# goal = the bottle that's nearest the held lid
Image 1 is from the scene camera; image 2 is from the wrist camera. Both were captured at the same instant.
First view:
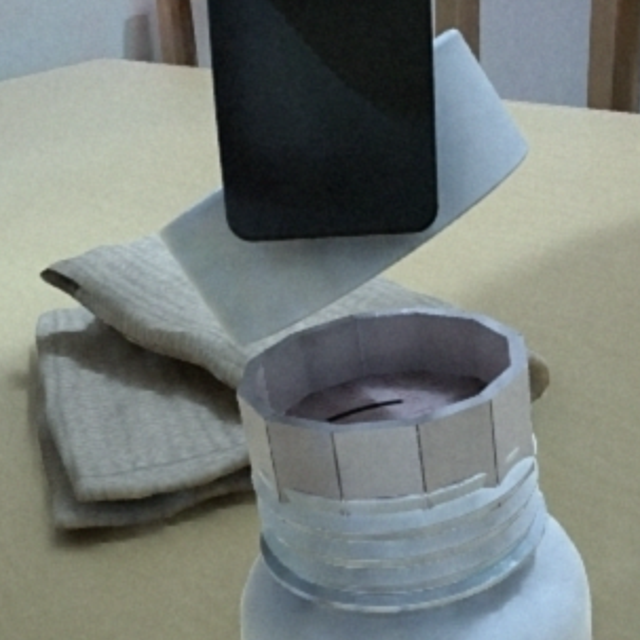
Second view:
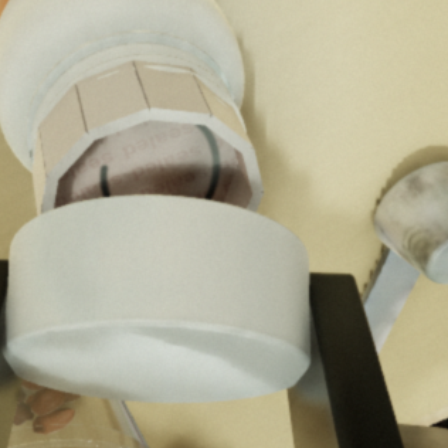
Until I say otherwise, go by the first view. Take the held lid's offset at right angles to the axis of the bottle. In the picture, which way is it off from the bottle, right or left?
right

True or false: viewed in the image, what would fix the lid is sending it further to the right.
False

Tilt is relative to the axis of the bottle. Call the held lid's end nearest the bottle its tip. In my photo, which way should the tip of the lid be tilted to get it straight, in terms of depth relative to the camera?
Away from the camera

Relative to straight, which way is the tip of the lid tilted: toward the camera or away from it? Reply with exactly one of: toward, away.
toward

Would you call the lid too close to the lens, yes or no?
No

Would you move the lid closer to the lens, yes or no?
Yes

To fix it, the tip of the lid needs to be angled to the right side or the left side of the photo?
It needs to be angled to the left side.
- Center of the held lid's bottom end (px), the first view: (377, 245)
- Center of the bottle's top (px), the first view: (380, 362)
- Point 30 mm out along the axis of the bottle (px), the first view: (349, 132)
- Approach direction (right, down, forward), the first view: [0.14, 0.88, 0.45]
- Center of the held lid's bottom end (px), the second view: (159, 263)
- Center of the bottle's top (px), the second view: (153, 209)
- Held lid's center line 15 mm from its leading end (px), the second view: (155, 360)
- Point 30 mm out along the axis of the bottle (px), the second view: (194, 343)
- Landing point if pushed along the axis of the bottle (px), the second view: (141, 202)
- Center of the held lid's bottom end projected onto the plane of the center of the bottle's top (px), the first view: (391, 354)
